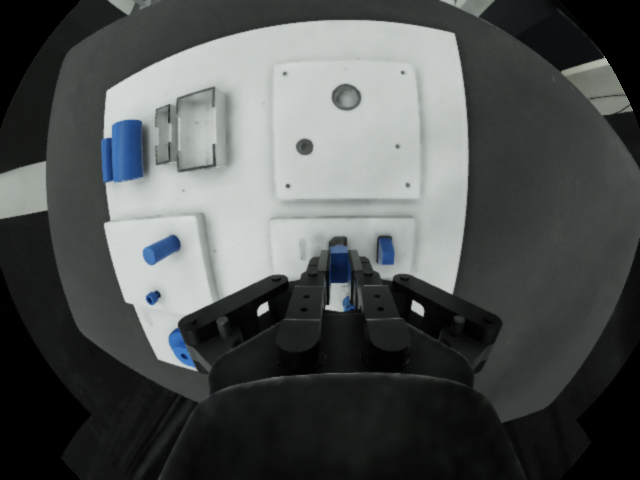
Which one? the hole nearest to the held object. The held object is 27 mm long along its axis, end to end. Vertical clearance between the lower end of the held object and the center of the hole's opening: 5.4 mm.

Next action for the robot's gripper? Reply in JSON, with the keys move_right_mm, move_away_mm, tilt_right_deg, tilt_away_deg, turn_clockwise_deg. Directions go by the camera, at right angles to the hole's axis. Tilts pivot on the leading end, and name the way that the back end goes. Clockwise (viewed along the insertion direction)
{"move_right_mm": -0.4, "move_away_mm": -2.4, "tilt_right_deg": -1, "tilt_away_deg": 3, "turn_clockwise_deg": 0}
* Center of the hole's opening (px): (338, 250)
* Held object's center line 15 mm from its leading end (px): (338, 262)
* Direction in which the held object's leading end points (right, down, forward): [0.06, -0.23, 0.97]
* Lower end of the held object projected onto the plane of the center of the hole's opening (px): (338, 253)
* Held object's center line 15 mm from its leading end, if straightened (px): (338, 263)
